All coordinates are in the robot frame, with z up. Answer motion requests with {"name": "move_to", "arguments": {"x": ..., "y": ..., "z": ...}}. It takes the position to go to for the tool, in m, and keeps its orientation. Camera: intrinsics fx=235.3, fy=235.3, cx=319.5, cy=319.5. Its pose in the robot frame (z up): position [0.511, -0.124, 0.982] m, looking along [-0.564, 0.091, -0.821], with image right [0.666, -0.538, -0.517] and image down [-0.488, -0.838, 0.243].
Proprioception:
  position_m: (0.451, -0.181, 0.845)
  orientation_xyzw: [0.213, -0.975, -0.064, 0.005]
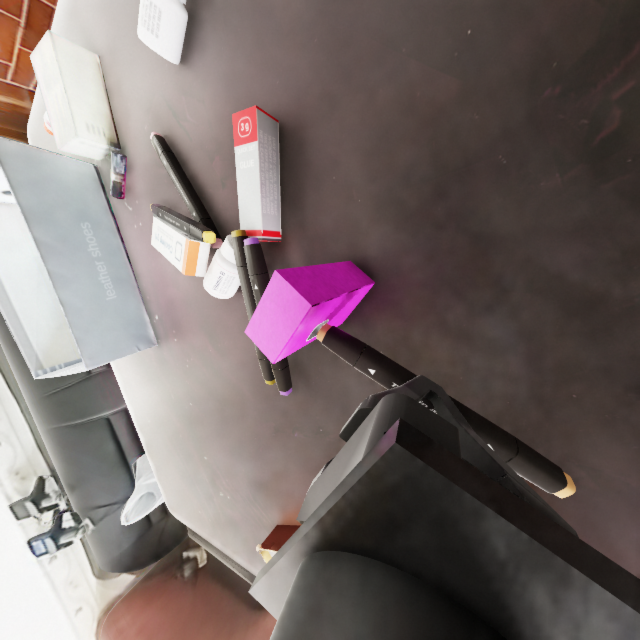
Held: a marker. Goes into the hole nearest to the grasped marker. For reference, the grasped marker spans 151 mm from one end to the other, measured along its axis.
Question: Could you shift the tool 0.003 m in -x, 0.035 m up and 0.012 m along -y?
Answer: {"name": "move_to", "arguments": {"x": 0.448, "y": -0.193, "z": 0.880}}
